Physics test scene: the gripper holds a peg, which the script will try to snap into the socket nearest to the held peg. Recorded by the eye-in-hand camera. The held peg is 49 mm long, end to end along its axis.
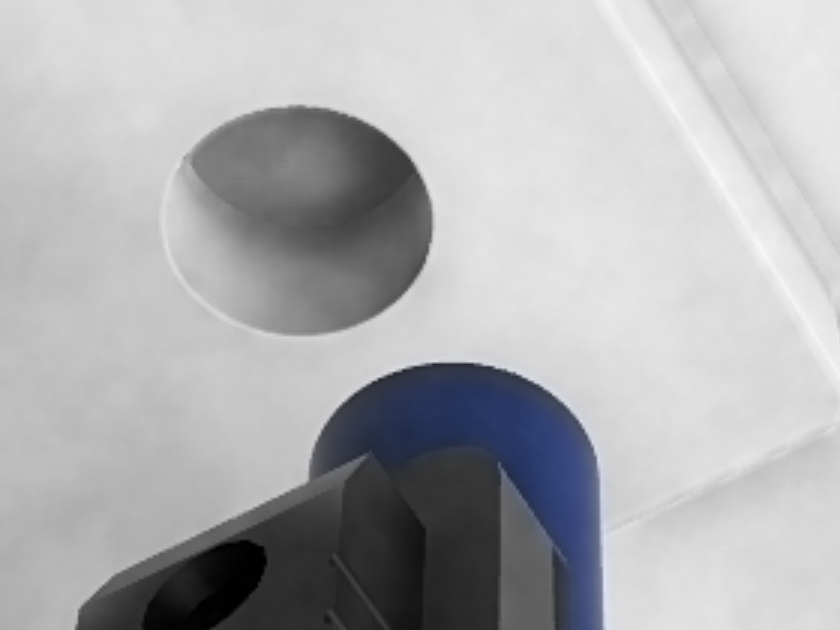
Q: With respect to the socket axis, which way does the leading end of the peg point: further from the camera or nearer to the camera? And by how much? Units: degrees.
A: 0 degrees

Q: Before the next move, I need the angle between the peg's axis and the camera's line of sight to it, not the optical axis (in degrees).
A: 35

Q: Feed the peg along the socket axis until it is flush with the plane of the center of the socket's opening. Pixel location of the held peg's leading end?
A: x=448, y=202

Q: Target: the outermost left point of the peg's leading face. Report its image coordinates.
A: x=308, y=474

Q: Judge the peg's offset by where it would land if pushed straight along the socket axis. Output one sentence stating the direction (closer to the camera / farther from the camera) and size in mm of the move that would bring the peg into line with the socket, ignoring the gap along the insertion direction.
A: Move it 1.8 mm farther from the camera.

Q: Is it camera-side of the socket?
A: Yes.

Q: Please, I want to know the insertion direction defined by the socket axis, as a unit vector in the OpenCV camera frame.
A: [-0.04, -0.52, 0.85]

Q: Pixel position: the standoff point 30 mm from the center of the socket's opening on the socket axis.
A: x=283, y=501

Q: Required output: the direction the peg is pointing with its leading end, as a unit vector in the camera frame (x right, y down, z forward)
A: [-0.01, -0.52, 0.85]

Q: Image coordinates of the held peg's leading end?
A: x=454, y=478

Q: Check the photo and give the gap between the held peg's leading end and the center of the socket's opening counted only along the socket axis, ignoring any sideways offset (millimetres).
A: 30.1

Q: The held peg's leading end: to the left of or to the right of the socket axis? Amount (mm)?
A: 9.5 mm right

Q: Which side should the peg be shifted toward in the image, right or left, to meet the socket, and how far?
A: Left, 9.5 mm
